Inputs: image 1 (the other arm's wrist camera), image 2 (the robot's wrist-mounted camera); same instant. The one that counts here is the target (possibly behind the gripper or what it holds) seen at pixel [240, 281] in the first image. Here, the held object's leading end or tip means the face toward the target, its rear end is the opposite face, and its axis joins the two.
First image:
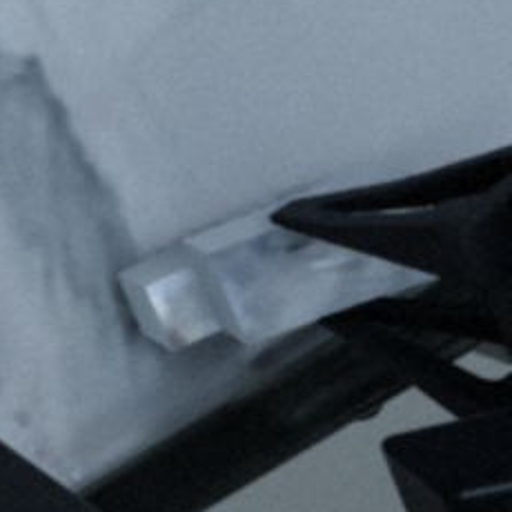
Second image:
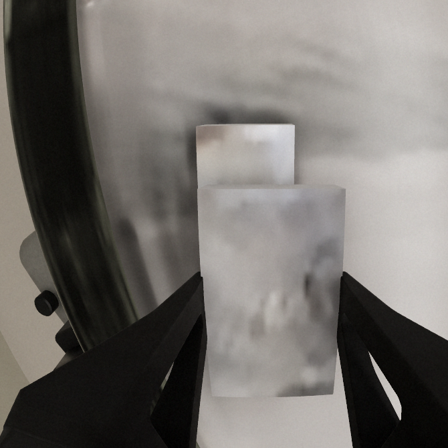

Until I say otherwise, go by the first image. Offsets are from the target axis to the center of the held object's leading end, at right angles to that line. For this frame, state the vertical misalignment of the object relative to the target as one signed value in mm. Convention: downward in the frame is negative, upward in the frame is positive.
+20.6 mm
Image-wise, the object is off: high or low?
High
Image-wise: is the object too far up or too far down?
Too far up
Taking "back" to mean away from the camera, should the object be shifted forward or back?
forward
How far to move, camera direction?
7.3 mm toward the camera.
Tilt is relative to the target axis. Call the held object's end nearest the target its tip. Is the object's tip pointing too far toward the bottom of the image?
No
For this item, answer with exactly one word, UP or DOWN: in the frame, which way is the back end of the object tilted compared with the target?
DOWN
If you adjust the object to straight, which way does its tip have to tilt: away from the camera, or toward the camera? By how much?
Toward the camera, 5 degrees
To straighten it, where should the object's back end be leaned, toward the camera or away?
It should be leaned away from the camera.
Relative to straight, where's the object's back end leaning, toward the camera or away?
It's leaning toward the camera.
